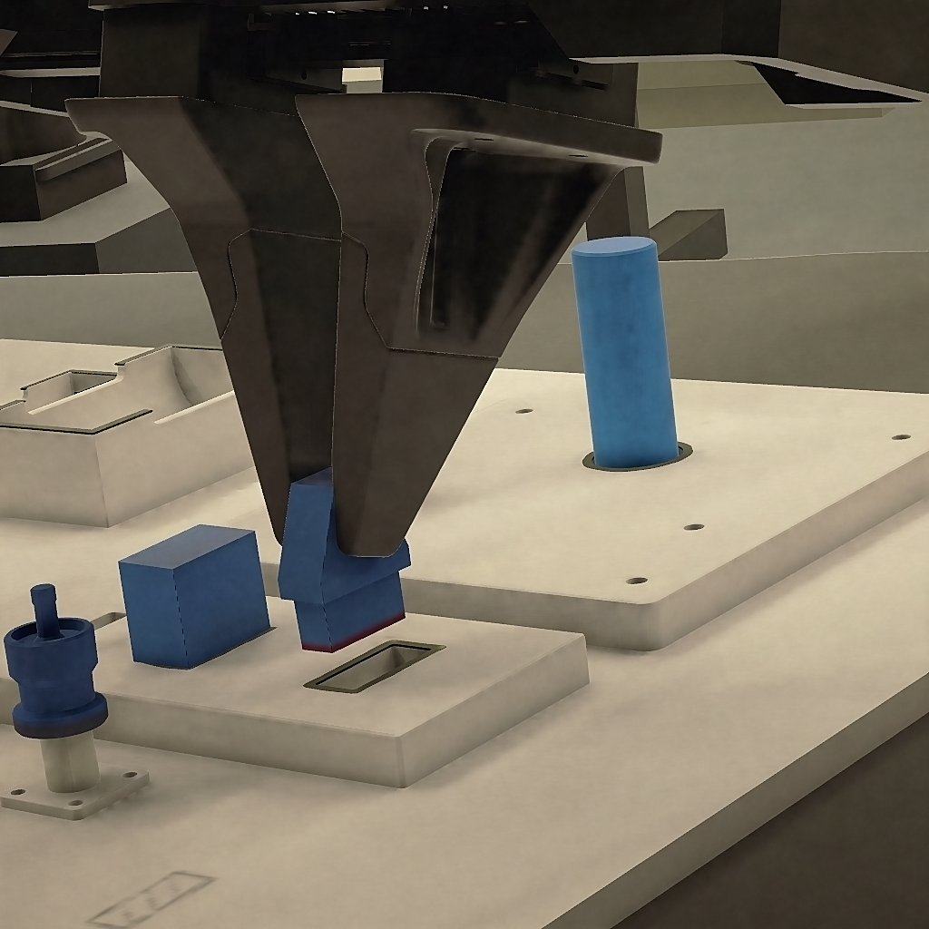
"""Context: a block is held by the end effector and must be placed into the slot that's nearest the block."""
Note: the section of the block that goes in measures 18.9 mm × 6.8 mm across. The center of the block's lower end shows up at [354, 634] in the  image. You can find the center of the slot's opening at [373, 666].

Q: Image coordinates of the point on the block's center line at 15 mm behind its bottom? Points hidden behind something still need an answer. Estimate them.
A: [340, 545]

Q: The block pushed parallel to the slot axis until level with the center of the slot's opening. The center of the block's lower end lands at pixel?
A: [358, 669]

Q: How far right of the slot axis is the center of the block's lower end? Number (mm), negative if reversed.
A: -2.5

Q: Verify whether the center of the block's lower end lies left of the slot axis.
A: yes

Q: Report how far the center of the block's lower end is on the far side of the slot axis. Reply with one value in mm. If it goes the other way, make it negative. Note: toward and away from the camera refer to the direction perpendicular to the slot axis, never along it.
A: -0.7

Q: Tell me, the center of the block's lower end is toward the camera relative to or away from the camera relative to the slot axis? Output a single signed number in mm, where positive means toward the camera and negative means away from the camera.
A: +0.7

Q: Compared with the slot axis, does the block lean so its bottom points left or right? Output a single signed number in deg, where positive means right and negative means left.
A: +1
